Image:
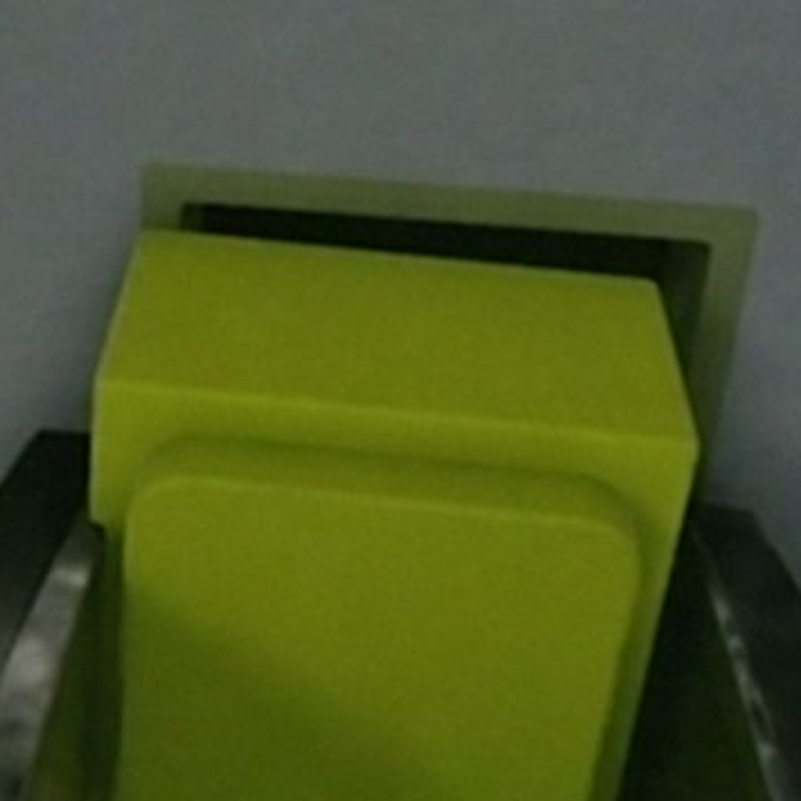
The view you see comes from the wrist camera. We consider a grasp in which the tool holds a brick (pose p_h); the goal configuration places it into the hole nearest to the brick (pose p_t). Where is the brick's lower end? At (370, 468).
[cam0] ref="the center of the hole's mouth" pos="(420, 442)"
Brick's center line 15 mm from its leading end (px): (365, 607)

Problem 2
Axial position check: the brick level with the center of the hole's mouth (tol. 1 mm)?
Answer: Yes
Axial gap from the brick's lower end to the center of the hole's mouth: 1.0 mm
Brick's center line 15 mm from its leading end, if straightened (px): (361, 613)
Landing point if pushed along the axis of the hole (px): (370, 459)

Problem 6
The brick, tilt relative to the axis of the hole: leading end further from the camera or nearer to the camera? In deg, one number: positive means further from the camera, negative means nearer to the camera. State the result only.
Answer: 1.7

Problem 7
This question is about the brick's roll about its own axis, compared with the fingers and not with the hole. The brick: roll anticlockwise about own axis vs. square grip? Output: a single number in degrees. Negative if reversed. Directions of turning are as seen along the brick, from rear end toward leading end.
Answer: -0.7

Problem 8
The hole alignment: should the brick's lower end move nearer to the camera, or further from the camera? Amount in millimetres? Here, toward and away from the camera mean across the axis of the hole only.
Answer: 1.6 mm nearer

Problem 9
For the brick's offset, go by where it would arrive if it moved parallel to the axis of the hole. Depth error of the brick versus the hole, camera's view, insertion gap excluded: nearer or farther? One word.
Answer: farther

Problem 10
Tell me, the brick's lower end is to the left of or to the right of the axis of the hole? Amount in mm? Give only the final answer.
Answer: 3.2 mm left

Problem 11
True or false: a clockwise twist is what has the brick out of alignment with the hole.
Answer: True
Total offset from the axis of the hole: 3.6 mm
